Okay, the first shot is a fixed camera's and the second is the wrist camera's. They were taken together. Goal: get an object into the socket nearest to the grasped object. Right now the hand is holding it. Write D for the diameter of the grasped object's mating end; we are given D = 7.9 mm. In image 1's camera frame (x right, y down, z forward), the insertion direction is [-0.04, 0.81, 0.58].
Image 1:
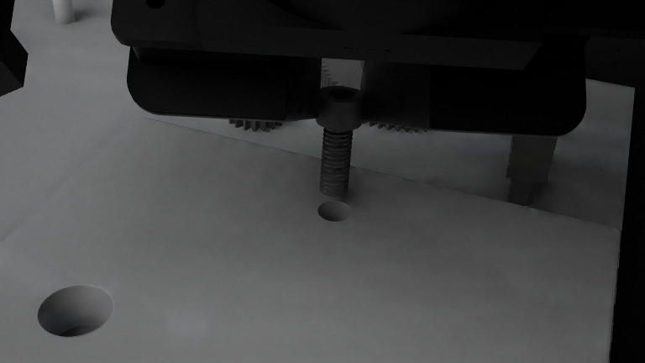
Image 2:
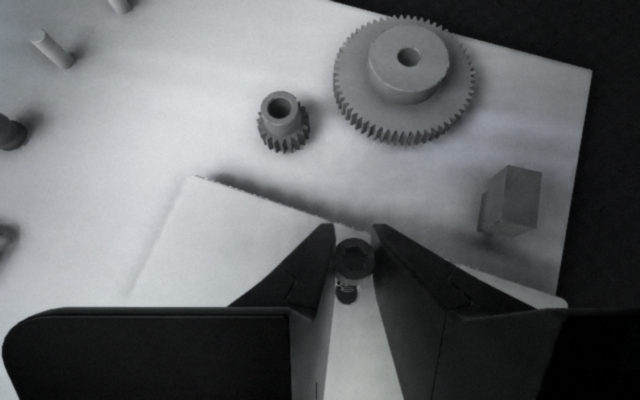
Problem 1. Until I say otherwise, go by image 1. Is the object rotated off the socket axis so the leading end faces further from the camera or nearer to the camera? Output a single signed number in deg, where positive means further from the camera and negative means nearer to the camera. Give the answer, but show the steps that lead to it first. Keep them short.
If it were straight, the object would be seen about 54° from end-on
It's seen about 62° from end-on
Its rear end leans 62 - 54 = 8° further from the camera, so its leading end points nearer to the camera
So: -8
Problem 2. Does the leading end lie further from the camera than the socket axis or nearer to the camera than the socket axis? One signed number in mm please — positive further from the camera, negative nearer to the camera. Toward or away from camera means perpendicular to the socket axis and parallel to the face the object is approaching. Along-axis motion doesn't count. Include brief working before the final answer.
Leading end at (333, 190), socket at (334, 210)
Gap along the axis ≈ 4.5 mm
Pushed straight in, it lands at (332, 203)
Its miss has a component of 7.5 px further from the camera
Scale that way ≈ 2.21 px/mm
Offset = 7.5 / 2.21 = 3.4 mm
So: 3.4
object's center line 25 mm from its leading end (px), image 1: (340, 105)
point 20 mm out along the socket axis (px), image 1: (338, 149)
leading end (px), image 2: (347, 280)
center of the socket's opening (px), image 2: (348, 291)
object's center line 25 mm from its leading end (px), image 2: (353, 261)
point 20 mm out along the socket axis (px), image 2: (351, 288)
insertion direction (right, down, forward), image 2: [0.02, 0.28, 0.96]
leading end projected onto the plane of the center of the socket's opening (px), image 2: (346, 281)
